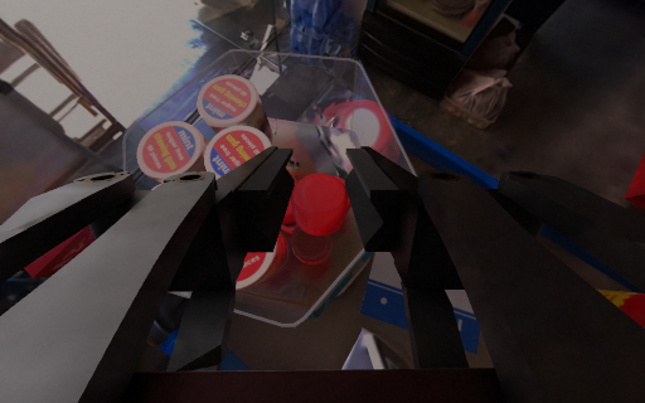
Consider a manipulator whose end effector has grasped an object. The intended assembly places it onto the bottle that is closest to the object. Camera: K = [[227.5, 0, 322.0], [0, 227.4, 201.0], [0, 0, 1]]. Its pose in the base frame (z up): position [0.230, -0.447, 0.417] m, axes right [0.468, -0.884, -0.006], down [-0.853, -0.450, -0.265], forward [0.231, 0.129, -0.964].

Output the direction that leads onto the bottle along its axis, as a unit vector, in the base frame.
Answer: [0.00, 0.00, -1.00]

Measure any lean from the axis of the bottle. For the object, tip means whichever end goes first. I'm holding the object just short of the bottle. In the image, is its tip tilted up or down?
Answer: Down

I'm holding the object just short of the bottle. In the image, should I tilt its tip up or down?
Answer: Up

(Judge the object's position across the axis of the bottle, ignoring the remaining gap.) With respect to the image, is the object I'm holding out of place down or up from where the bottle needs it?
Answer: up

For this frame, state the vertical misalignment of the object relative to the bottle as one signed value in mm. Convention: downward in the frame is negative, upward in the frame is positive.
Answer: +13 mm

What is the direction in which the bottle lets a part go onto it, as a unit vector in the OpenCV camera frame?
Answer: [0.01, 0.27, 0.96]

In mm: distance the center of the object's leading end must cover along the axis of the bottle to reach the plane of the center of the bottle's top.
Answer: Can't tell exactly from nearly end-on: roughly 8 to 23 mm. A look from the side would help.

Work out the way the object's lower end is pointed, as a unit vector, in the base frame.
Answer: [-0.34, -0.17, -0.92]

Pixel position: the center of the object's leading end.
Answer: [319, 213]

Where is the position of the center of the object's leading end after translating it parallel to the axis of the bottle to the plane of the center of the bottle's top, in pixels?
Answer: [320, 218]

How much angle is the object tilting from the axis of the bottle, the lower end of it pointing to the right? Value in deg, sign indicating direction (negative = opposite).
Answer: -1

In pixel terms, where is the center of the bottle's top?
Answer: [309, 239]
